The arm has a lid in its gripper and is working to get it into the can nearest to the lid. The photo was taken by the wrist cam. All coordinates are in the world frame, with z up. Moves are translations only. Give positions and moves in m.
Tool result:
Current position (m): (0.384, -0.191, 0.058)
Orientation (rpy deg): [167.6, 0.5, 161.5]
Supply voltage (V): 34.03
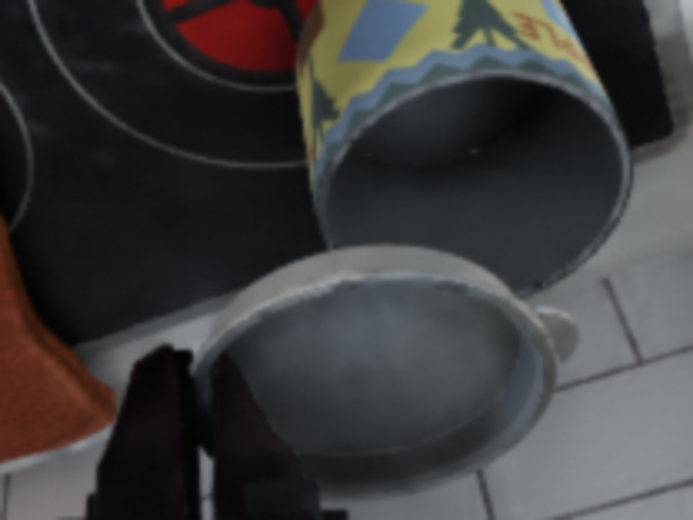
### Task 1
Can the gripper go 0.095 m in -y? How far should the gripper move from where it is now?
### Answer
(0.000, -0.095, 0.000)
